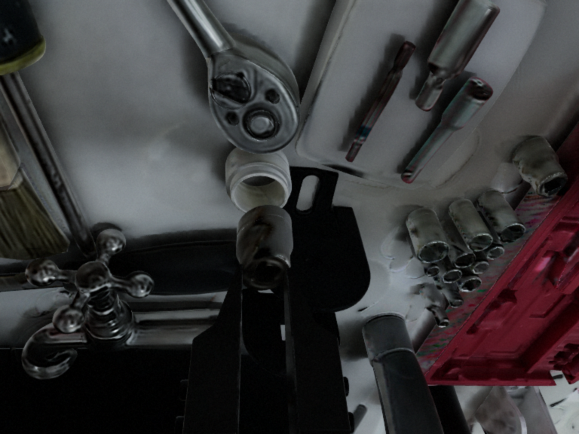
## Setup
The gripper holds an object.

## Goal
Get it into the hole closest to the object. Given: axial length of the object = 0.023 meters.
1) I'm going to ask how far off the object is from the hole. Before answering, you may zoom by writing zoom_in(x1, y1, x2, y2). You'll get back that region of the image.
zoom_in(130, 100, 340, 310)
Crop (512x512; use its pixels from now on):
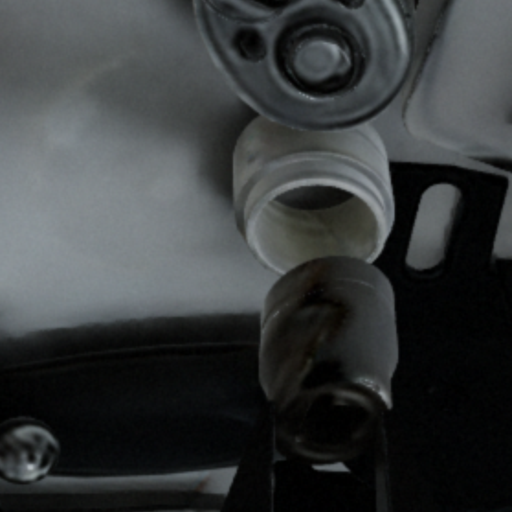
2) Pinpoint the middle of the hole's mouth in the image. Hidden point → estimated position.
(316, 234)
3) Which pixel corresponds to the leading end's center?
(326, 304)
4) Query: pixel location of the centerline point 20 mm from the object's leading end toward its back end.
(328, 403)
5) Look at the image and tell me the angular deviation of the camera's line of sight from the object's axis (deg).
41.5 degrees
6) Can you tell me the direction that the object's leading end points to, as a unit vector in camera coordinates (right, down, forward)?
[-0.05, -0.65, 0.76]
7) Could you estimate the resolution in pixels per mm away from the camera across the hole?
4.5
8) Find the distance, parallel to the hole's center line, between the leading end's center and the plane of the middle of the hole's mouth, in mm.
28 mm
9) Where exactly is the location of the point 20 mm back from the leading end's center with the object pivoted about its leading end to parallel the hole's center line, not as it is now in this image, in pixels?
(338, 406)
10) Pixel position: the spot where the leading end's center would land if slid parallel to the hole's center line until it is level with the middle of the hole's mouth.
(313, 189)
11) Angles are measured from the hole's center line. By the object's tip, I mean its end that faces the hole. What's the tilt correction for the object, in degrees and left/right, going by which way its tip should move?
3.7° left
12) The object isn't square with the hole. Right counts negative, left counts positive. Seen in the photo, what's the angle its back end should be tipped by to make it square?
-3.7°
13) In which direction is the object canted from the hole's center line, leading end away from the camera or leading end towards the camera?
Away
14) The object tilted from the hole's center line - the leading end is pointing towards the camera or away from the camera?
Away
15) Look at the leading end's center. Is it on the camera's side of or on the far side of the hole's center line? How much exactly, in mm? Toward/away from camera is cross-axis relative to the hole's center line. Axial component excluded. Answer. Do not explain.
Camera's side, 10 mm
